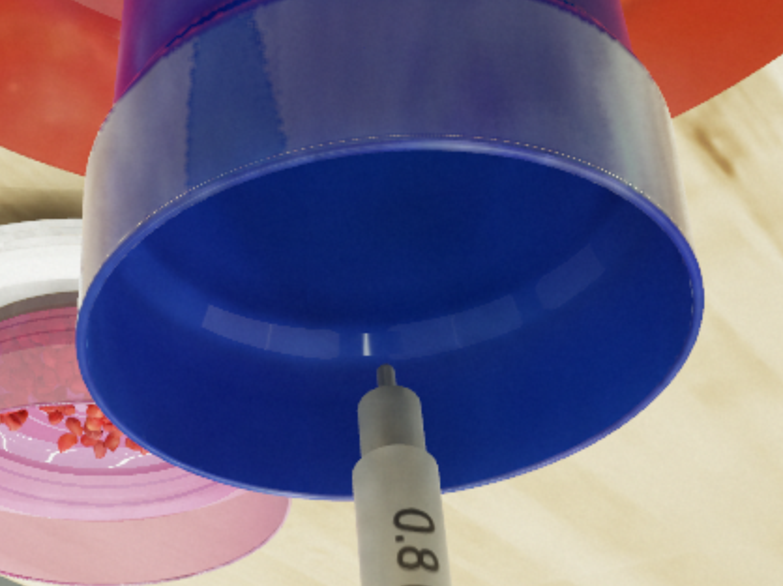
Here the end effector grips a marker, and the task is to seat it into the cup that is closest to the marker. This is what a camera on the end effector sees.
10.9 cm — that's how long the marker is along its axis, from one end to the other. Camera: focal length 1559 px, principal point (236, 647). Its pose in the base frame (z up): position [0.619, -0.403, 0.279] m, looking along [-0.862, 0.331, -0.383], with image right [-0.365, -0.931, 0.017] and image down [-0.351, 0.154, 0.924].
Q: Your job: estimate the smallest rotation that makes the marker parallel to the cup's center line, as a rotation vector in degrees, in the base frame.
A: [-5, -13, 0]
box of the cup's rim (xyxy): [85, 148, 694, 492]
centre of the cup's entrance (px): (385, 351)
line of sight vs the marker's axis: 44°

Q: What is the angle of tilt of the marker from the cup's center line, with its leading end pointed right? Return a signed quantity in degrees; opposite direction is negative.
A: -1
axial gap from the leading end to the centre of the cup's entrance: 2.3 mm

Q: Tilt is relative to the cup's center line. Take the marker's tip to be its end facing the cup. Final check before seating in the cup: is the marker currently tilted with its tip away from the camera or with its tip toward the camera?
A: It is tilted with its tip 13° away from the camera.

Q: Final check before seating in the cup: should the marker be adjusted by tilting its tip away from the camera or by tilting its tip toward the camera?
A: It should be adjusted by tilting its tip 13° toward the camera.

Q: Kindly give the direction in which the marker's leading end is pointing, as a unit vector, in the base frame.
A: [-0.22, 0.08, -0.97]
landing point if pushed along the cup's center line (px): (384, 352)
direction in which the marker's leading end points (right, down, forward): [-0.01, -0.81, 0.59]
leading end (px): (385, 366)

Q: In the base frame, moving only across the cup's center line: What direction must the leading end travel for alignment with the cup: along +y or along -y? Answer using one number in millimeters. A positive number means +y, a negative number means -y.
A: -0.3
